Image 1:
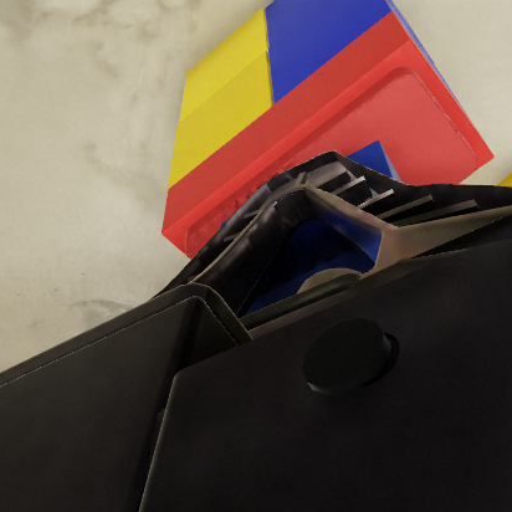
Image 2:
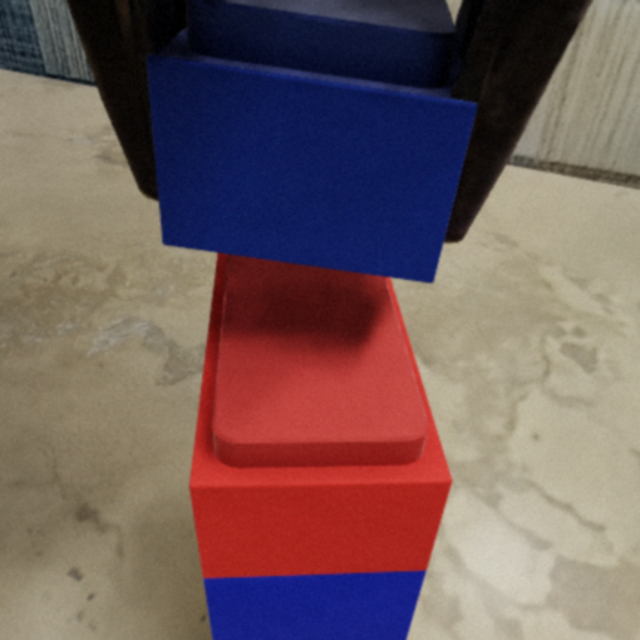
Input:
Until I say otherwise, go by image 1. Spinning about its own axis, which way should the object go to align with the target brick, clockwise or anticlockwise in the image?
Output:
It should go anticlockwise.
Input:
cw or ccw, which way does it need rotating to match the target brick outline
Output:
ccw
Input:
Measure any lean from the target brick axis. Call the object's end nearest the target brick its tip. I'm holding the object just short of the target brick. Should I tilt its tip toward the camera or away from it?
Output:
Toward the camera.
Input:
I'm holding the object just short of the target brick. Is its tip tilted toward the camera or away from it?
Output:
Away from the camera.
